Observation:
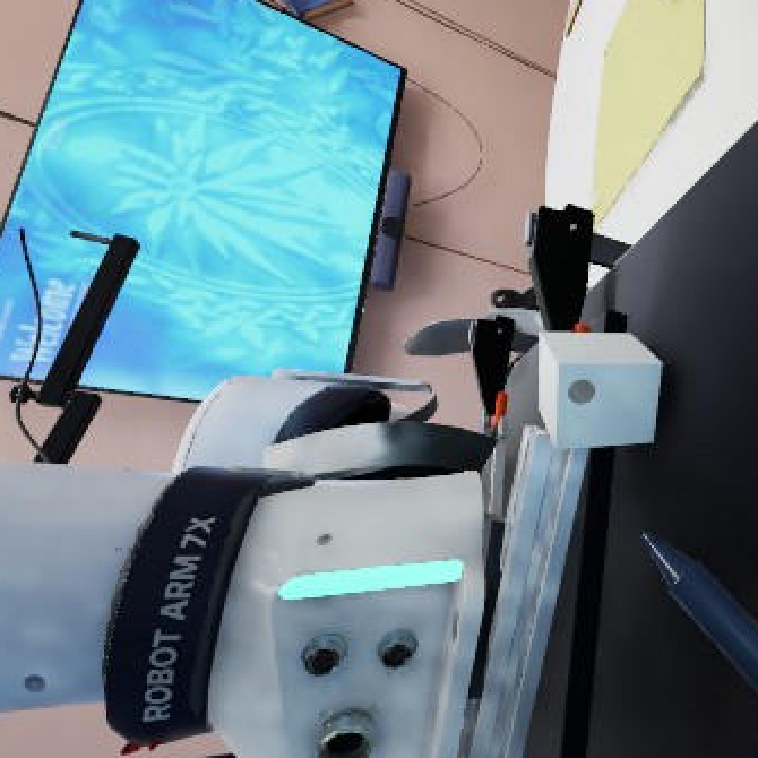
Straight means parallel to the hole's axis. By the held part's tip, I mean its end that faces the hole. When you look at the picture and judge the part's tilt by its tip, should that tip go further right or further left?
The tip should go further right.
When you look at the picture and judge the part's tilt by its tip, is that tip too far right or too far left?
The tip is too far left.
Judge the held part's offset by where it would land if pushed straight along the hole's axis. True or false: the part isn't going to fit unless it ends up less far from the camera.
False
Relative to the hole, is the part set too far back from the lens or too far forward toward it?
Too far forward toward the lens, 2.1 mm.
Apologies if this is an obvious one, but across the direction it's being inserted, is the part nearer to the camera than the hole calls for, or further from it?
nearer
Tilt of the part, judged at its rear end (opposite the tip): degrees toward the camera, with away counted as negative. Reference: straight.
-37°
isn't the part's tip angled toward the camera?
yes
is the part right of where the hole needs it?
no
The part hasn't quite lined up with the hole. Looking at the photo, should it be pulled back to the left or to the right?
It should be pulled back to the right.
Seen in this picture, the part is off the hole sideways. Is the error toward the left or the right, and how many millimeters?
Toward the left, 4.9 mm
